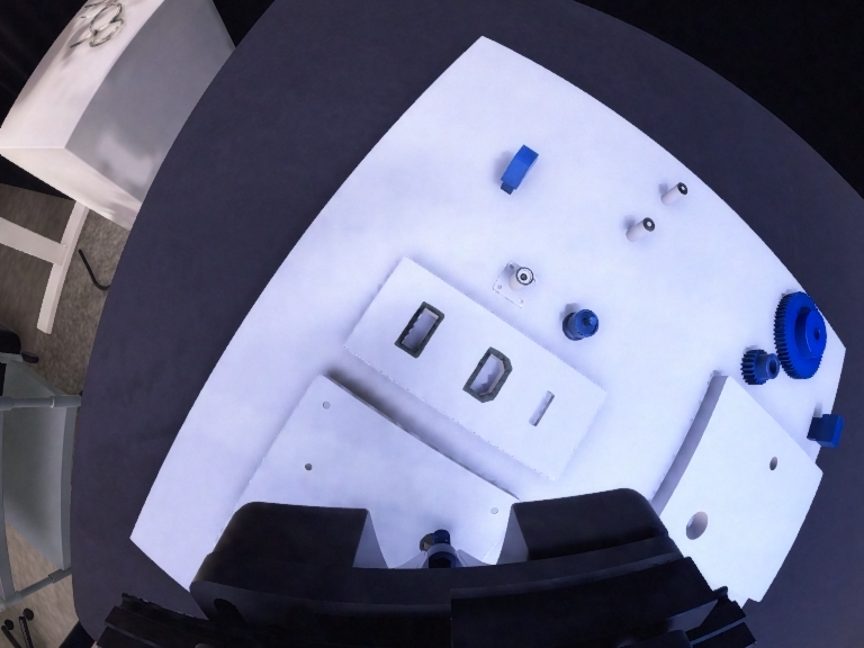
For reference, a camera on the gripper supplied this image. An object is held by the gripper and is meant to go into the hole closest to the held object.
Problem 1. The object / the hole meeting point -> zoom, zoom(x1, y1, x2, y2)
zoom(390, 480, 510, 600)
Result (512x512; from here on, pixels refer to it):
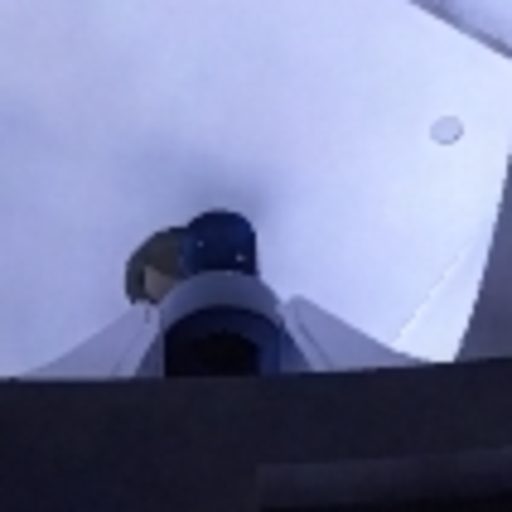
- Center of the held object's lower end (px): (218, 240)
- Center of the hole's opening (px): (186, 280)
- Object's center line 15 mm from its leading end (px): (220, 301)
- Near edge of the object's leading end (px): (213, 207)
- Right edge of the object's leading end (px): (256, 235)
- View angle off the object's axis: 25°
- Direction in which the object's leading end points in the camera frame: [0.01, 0.11, 0.99]
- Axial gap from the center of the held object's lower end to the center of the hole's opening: 0.7 mm
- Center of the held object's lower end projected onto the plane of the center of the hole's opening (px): (217, 237)
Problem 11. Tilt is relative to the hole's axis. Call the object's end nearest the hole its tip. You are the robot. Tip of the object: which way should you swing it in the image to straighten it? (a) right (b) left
b
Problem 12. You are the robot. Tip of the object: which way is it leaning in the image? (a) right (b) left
a
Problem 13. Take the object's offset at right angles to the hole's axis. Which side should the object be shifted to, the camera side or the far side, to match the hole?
The far side, 4.6 mm.
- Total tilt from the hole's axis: 4°
